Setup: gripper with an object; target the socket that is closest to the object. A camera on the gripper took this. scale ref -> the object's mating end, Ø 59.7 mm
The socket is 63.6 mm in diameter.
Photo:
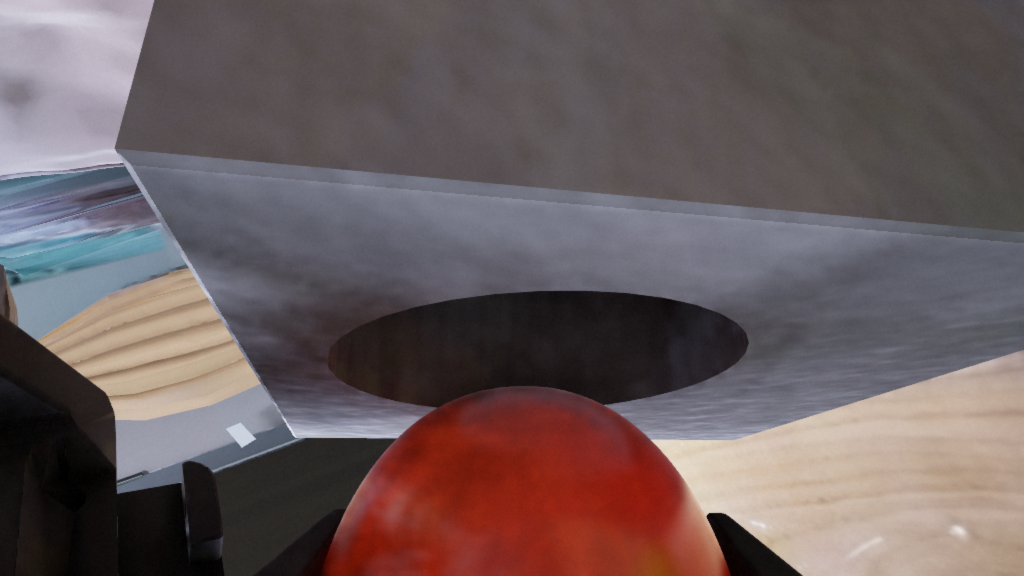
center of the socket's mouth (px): (535, 369)
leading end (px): (517, 388)
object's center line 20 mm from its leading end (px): (521, 521)
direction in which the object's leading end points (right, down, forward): [-0.03, -0.95, 0.30]
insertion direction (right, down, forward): [-0.03, -0.92, 0.39]
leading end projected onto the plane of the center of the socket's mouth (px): (516, 373)
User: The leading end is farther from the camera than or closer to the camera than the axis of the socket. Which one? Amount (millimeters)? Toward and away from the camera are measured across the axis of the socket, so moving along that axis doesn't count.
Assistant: farther, 2.5 mm
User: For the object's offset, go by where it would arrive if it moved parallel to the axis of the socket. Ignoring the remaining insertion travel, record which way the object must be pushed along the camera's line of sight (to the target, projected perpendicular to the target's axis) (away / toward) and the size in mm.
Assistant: Toward, 2.5 mm
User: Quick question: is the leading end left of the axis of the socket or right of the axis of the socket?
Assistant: left
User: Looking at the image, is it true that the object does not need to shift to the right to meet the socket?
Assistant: No
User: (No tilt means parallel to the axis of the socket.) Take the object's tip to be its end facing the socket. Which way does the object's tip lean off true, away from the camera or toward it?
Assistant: Toward
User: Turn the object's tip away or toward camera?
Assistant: away
